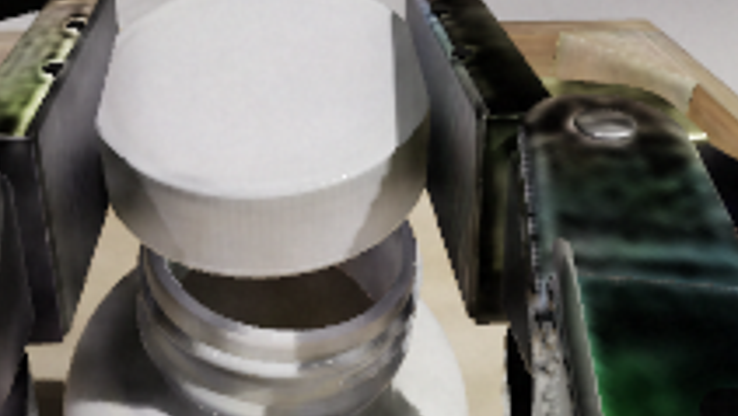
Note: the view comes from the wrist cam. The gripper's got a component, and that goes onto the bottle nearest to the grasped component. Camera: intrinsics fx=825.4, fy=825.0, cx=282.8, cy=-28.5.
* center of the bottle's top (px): [282, 229]
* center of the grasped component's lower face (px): [266, 143]
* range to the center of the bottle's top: 11.1 cm
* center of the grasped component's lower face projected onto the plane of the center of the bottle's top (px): [259, 226]
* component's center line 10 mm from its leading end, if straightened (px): [272, 73]
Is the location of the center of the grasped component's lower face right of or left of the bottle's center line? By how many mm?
left, 2.9 mm
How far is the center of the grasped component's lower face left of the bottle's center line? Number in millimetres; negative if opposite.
+2.9
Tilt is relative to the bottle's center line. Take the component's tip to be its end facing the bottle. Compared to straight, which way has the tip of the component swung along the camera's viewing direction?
Away from the camera
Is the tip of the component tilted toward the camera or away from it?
away
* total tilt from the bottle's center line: 9°
